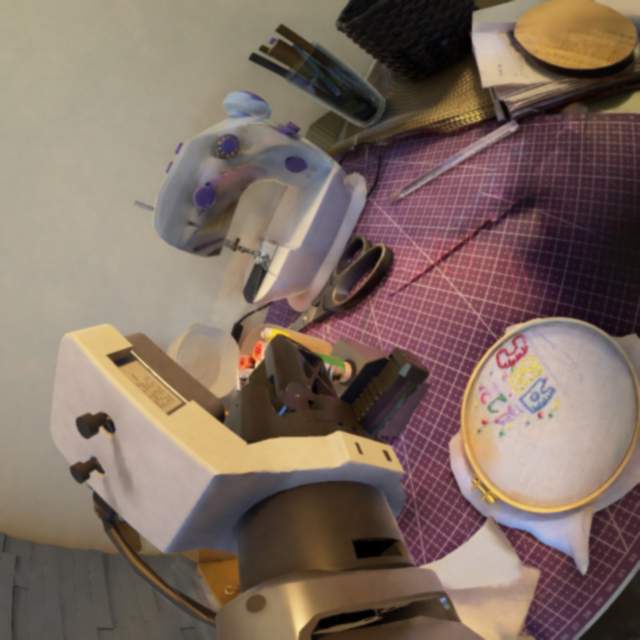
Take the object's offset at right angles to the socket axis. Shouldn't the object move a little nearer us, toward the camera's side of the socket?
Yes
